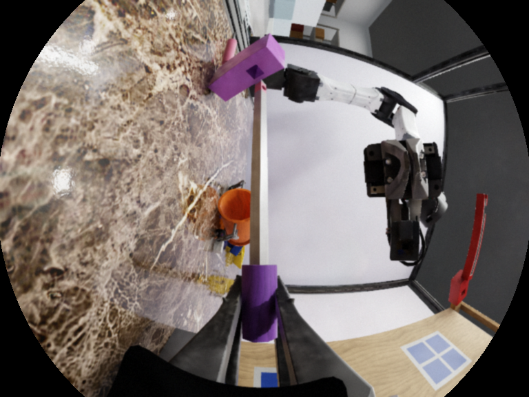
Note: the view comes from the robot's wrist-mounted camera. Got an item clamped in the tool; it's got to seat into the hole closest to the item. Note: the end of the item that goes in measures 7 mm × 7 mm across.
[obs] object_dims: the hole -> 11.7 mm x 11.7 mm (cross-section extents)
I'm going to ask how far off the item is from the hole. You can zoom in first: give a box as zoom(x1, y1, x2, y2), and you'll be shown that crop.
zoom(210, 20, 310, 120)
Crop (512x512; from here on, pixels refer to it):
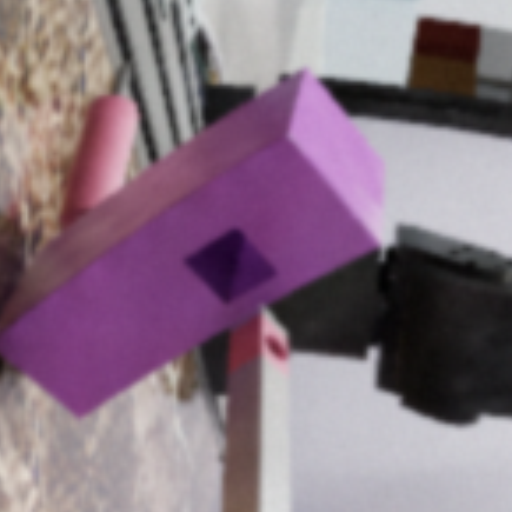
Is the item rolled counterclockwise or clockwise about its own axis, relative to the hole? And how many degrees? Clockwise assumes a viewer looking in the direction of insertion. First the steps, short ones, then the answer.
Across its leading end, its midline runs from (250, 318) to (267, 307)
Matched to the hole, that would run from (250, 317) to (267, 307)
So it's rolled about 2° counterclockwise
Final answer: 2° counterclockwise
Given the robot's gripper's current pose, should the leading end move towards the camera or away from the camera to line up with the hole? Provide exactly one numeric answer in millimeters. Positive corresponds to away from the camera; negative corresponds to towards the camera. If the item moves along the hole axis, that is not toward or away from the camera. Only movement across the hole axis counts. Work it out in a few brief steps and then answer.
Leading end at (259, 312), hole at (230, 266)
Gap along the axis ≈ 2.2 mm
Pushed straight in, it lands at (260, 306)
Its miss has a component of 33.0 px away from the camera
Scale that way ≈ 4.65 px/mm
Offset = 33.0 / 4.65 = 7.1 mm
Final answer: -7.1
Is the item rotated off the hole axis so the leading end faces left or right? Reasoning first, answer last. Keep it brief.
Leading end at (259, 312)
30 mm back along its center line: (257, 415)
If it were straight, that would be at (238, 414)
The difference has a component of 18.7 px right
At about 6.6 px/mm, that's 18.7 / 6.6 = 2.8 mm
Its rear end leans asin(2.8 / 30) = 5° that way, so its leading end points left
Final answer: left
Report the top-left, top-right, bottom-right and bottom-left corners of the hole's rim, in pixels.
(182, 260), (236, 226), (279, 273), (225, 304)
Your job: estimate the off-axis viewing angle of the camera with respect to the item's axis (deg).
33
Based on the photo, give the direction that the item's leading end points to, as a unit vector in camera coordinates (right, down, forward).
[0.00, -0.93, 0.36]
